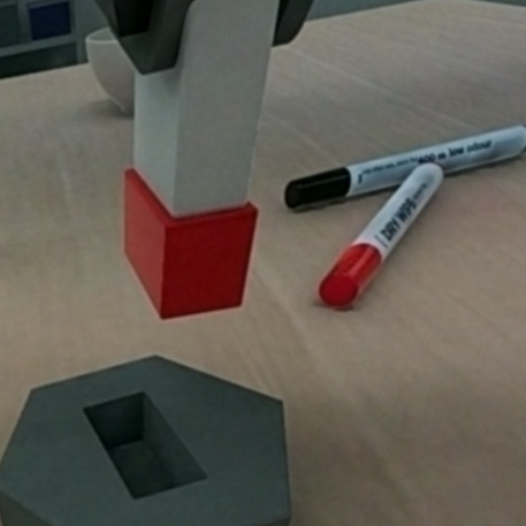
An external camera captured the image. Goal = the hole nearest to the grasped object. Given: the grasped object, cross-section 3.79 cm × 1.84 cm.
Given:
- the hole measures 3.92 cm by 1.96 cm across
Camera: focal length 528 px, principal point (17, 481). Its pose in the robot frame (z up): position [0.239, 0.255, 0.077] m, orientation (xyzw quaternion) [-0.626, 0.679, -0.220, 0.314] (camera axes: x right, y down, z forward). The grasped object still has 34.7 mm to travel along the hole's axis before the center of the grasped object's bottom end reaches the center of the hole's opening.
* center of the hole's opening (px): (139, 440)
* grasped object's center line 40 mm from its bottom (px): (192, 79)
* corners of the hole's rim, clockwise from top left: (81, 408), (144, 390), (209, 478), (133, 500)
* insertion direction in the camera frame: [0.15, 0.69, 0.71]
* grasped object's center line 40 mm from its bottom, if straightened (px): (189, 80)
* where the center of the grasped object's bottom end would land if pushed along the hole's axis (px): (169, 391)
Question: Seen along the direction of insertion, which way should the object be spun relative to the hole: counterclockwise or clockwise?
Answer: It should be spun counterclockwise.
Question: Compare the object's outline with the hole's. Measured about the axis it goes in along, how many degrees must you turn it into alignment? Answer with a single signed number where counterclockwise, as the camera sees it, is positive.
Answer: +9 degrees
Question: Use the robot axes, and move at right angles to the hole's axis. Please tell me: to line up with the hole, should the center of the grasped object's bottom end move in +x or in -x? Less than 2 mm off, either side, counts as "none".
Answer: -x
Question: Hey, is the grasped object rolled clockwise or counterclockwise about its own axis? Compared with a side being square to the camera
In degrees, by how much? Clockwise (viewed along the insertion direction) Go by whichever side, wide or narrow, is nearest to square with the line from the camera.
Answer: counterclockwise, 18 degrees
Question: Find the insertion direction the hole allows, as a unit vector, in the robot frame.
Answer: [0.00, 0.00, -1.00]
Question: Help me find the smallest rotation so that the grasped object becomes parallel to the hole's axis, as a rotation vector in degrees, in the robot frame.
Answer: [-1, 0, 0]
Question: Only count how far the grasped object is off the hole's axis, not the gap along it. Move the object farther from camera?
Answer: No
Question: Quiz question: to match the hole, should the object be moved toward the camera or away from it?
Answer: Toward it
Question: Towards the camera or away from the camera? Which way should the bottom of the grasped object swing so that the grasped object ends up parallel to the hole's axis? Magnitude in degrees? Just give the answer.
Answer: 0 degrees
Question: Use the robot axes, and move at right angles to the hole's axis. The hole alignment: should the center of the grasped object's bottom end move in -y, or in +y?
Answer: +y
